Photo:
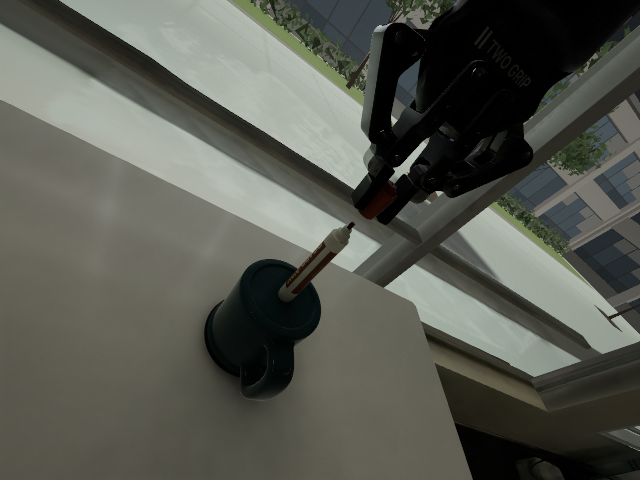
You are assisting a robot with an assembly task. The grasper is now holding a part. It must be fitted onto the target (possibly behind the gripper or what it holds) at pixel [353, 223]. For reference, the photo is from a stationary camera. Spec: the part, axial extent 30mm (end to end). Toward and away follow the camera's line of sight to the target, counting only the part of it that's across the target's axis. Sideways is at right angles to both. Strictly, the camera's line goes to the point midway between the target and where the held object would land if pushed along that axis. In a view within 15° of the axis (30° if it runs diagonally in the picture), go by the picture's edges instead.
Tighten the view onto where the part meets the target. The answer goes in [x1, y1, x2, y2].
[330, 160, 430, 260]
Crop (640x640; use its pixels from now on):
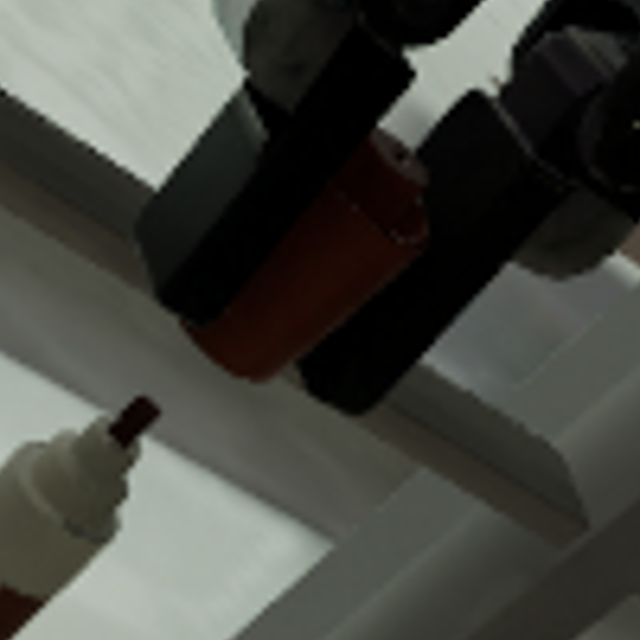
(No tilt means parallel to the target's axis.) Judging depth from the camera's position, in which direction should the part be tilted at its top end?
Away from the camera's position
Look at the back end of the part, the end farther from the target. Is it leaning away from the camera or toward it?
Toward it
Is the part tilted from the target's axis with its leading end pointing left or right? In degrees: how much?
2° left
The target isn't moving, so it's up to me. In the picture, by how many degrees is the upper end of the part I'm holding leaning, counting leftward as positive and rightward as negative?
-2°
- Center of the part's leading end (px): (222, 326)
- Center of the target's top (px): (149, 405)
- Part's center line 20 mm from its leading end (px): (335, 216)
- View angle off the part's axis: 64°
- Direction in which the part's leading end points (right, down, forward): [-0.56, 0.57, 0.60]
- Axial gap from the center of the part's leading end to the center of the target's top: 15 mm
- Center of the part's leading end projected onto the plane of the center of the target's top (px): (148, 404)
